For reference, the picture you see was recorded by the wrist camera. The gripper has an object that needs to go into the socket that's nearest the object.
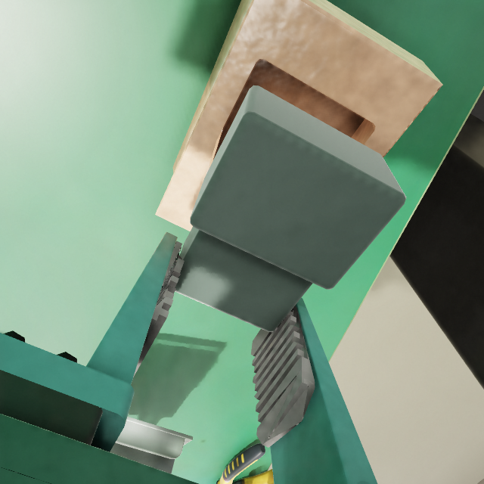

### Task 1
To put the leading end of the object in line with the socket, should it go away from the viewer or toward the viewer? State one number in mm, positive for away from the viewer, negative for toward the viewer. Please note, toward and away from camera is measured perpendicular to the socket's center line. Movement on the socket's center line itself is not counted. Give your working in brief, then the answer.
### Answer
Leading end at (269, 201), socket at (274, 165)
Gap along the axis ≈ 27.7 mm
Pushed straight in, it lands at (275, 164)
Its miss has a component of 1.3 px toward the viewer
Scale that way ≈ 2.35 px/mm
Offset = 1.3 / 2.35 = 0.6 mm
Answer: +0.6

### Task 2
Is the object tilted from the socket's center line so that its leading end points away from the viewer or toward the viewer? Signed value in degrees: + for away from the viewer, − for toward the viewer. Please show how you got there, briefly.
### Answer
If it were straight, the object would be seen about 31° from end-on
It's seen about 27° from end-on
Its back end leans 31 - 27 = 4° toward the viewer, so its leading end points away from the viewer
Answer: +4

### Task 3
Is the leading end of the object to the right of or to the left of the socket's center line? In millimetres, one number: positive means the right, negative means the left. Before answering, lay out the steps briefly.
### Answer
Leading end at (269, 201), socket at (274, 165)
Gap along the axis ≈ 27.7 mm
Pushed straight in, it lands at (275, 164)
Its miss has a component of 1.3 px to the right
Scale that way ≈ 2.57 px/mm
Offset = 1.3 / 2.57 = 0.5 mm
Answer: +0.5

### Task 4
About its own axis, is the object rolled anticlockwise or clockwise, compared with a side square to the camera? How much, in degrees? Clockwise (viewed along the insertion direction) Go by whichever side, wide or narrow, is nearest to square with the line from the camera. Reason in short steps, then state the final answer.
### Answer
Across its leading end, its midline runs from (208, 170) to (328, 230)
Square to the camera, that would run from (202, 199) to (339, 202)
So it's rolled about 28° clockwise
Answer: Clockwise, 28 deg
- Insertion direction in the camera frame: [0.13, -0.60, 0.79]
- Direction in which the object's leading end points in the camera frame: [0.07, -0.54, 0.84]
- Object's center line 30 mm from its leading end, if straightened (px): (261, 257)
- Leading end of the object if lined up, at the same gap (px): (268, 202)
